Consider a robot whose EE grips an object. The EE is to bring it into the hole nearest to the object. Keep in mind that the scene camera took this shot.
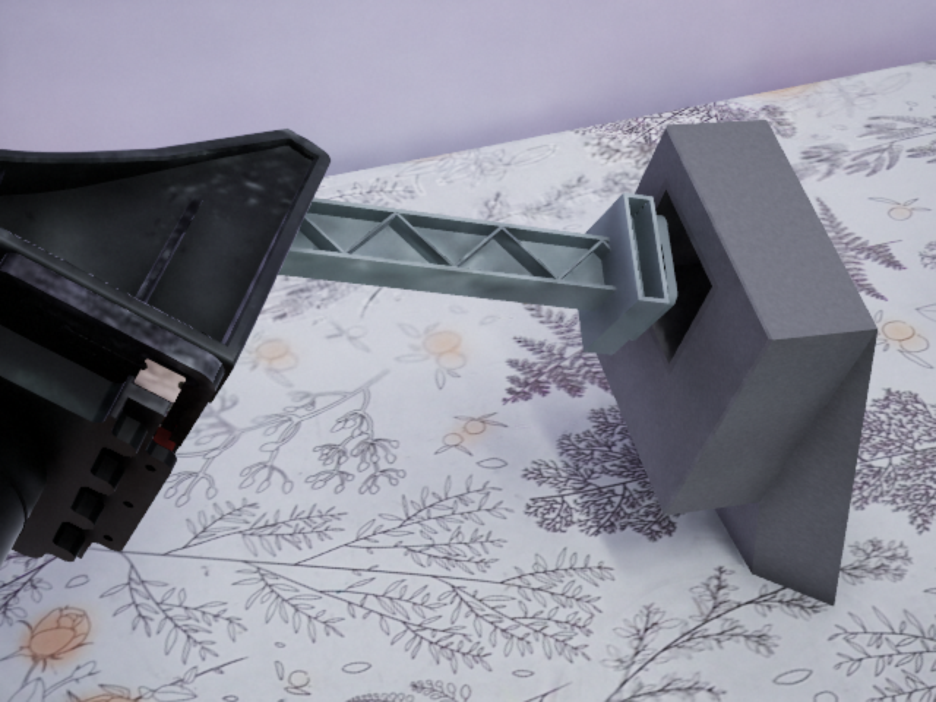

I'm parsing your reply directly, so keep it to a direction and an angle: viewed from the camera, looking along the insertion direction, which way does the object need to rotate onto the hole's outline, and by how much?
counterclockwise 12°

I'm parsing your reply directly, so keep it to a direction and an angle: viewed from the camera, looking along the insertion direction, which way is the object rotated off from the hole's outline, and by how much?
clockwise 12°

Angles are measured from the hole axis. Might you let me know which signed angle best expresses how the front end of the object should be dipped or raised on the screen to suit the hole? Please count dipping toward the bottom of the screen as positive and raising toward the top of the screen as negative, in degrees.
-11°
